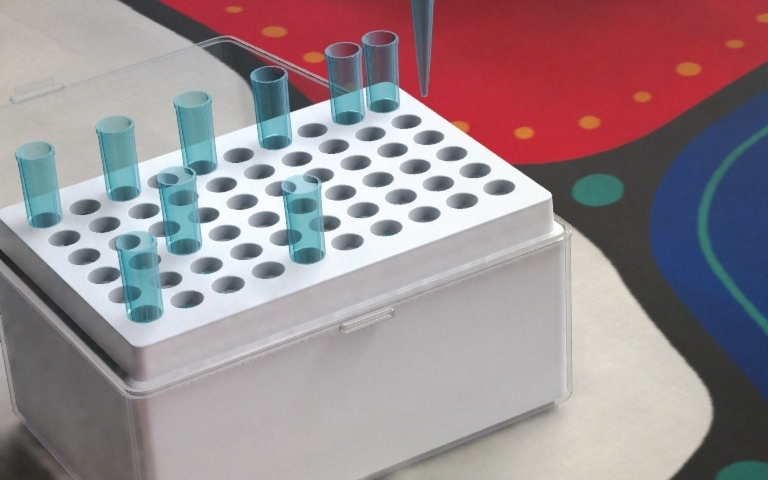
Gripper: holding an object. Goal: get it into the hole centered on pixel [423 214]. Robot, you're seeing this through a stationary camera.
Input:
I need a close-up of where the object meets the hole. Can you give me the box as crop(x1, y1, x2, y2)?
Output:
crop(290, 0, 600, 310)
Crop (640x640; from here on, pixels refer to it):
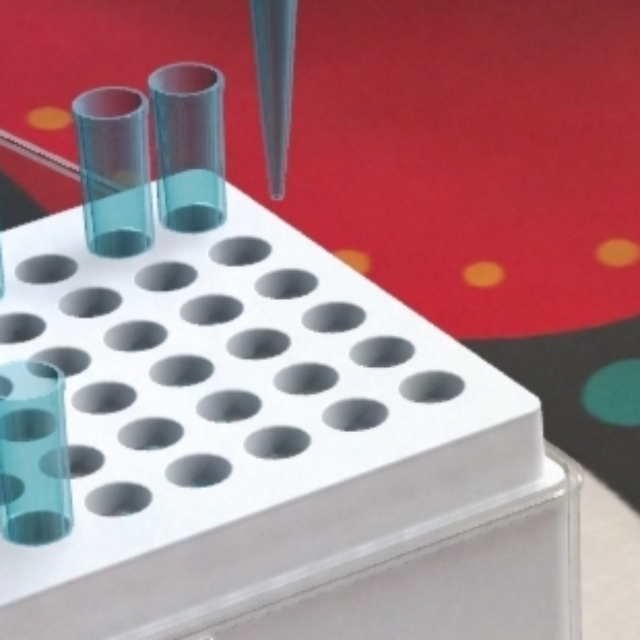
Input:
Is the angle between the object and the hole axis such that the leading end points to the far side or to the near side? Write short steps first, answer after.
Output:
If it were straight, the object would be seen about 63° from end-on
It's seen about 65° from end-on
Its rear end leans 65 - 63 = 2° to the far side, so its leading end points to the near side
Answer: Near side
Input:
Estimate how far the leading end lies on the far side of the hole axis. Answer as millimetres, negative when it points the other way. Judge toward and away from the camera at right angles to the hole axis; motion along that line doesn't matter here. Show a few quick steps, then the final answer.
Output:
Leading end at (277, 197), hole at (276, 442)
Gap along the axis ≈ 29.4 mm
Pushed straight in, it lands at (291, 425)
Its miss has a component of 15.4 px to the far side
Scale that way ≈ 4.33 px/mm
Offset = 15.4 / 4.33 = 3.6 mm
Answer: 3.6
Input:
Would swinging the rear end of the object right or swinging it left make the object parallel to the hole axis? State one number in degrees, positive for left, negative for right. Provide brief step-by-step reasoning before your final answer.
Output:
Leading end at (277, 197)
20 mm back along its center line: (273, 32)
If it were straight, that would be at (266, 36)
The difference has a component of 6.9 px right
At about 9.07 px/mm, that's 6.9 / 9.07 = 0.8 mm
Its rear end leans asin(0.8 / 20) = 2° that way, so its leading end points left
Answer: 2
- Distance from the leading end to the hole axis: 4.0 mm
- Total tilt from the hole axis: 3°
